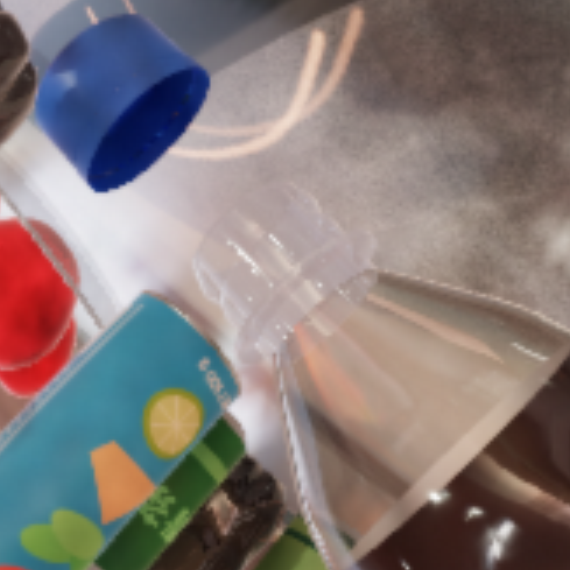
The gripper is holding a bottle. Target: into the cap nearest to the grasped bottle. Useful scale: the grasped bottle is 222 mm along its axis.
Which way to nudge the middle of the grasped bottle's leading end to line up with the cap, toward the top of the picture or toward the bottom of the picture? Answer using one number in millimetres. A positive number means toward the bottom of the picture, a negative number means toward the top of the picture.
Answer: -0.6
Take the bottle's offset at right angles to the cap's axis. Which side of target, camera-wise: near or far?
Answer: Far.
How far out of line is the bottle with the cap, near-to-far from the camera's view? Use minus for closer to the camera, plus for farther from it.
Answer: +2.7 mm
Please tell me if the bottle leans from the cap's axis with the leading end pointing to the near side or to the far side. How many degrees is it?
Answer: Far side, 14 deg
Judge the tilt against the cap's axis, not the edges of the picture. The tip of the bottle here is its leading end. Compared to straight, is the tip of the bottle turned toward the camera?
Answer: No
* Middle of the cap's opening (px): (136, 117)
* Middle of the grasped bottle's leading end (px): (245, 231)
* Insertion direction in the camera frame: [-0.71, -0.69, -0.14]
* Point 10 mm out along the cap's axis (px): (170, 151)
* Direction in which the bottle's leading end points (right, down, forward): [-0.70, -0.71, 0.10]
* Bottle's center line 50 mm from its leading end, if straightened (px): (437, 413)
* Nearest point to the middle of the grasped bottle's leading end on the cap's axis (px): (246, 227)
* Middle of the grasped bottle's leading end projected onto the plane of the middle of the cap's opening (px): (138, 123)
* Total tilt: 14 deg
